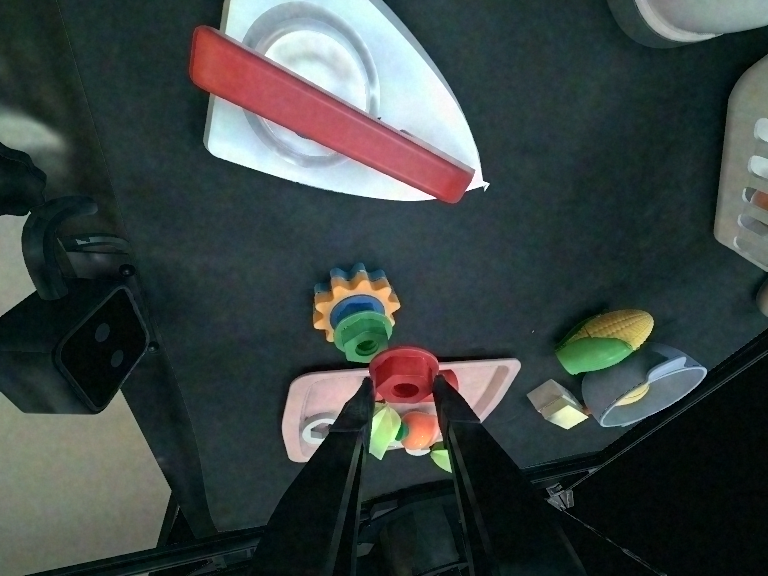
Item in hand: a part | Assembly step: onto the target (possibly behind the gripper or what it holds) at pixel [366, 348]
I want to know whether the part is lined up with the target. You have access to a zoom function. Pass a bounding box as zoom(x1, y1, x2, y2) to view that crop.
zoom(290, 260, 460, 430)
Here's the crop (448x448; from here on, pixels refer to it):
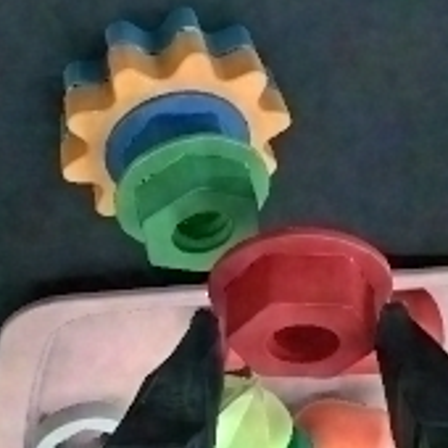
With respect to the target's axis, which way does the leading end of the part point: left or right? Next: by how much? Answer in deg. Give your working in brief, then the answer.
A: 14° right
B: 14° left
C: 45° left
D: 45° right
Leading end at (299, 282)
10 mm back along its center line: (302, 331)
If it were straight, that would be at (315, 328)
The difference has a component of 13.6 px left
At about 5.63 px/mm, that's 13.6 / 5.63 = 2.4 mm
Its back end leans asin(2.4 / 10) = 14° that way, so its leading end points right
Answer: A
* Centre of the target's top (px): (202, 233)
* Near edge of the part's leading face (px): (286, 226)
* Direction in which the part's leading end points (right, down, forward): [0.00, -0.66, 0.75]
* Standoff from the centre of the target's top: 19.8 mm
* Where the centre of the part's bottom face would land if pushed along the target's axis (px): (272, 204)
